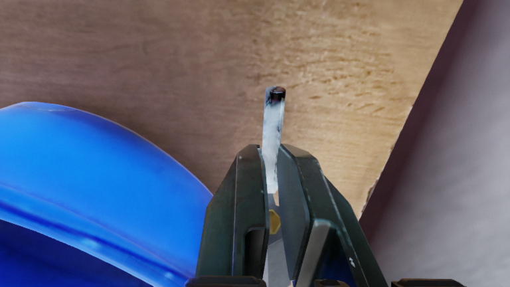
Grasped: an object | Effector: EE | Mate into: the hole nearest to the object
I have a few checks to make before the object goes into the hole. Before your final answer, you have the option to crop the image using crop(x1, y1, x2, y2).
crop(150, 80, 350, 280)
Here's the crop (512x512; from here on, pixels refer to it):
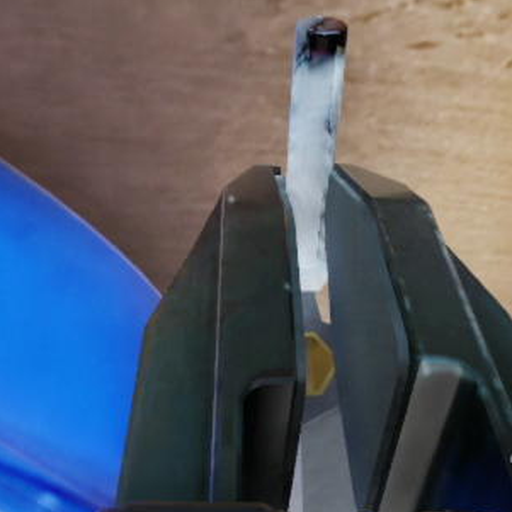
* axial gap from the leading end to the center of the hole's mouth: 22 mm
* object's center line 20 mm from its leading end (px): [309, 180]
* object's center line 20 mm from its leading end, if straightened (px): [299, 178]

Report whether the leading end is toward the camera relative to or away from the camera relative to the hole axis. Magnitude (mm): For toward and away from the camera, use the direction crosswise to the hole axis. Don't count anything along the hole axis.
0 mm

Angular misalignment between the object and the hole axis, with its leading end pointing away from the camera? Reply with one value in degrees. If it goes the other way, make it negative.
1
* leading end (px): [301, 272]
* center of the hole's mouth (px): [295, 363]

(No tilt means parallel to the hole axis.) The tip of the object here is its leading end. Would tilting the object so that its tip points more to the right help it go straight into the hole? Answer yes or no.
yes
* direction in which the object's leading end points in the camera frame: [-0.04, 0.85, 0.53]
